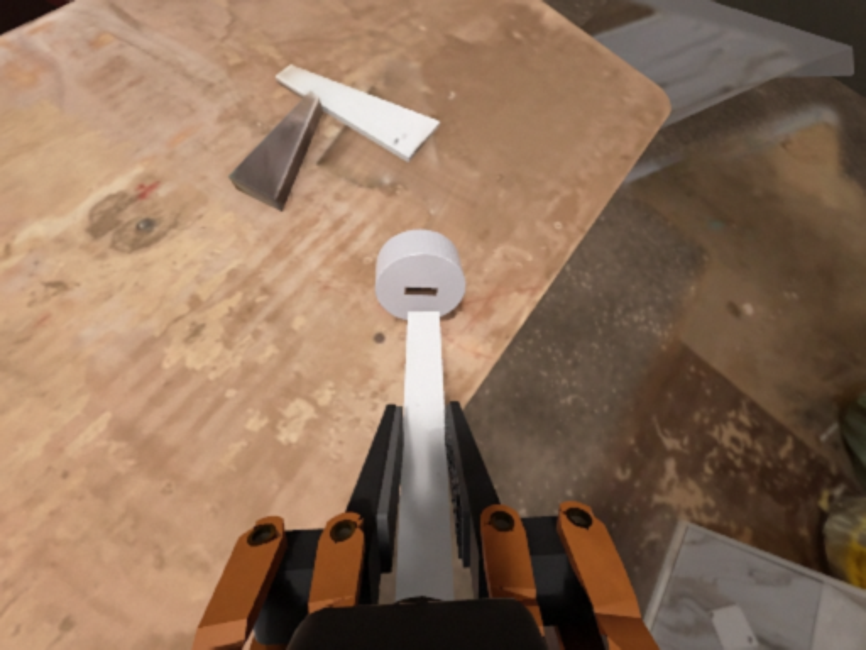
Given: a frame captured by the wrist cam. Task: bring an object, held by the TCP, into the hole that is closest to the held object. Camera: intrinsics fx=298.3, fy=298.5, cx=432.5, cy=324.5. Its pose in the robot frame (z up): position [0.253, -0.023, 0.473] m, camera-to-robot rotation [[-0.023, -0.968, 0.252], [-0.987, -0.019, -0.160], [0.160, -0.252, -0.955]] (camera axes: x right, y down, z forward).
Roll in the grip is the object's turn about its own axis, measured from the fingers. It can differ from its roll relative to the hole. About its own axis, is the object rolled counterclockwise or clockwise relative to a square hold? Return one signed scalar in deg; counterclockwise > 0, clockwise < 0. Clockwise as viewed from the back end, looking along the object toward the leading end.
0

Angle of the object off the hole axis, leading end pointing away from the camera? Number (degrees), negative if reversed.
0

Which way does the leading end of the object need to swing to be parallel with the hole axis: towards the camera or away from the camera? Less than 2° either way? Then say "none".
none

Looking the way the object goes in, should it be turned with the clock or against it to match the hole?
With it

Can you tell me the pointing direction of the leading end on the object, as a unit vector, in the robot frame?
[0.89, -0.07, -0.44]

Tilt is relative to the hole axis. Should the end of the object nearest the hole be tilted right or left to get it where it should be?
left

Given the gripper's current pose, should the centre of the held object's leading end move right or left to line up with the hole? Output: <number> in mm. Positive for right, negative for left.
0

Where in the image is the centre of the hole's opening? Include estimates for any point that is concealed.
(421, 291)

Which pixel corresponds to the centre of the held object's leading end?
(423, 314)

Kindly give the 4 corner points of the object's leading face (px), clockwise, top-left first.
(408, 311), (439, 311), (439, 317), (408, 317)

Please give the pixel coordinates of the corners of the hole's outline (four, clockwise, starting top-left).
(406, 287), (436, 288), (435, 295), (405, 294)

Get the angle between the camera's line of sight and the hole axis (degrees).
43

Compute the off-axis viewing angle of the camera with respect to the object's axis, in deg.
47

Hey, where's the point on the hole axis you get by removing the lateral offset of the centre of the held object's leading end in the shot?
(423, 315)

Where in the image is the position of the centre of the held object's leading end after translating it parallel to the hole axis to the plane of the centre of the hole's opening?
(421, 290)
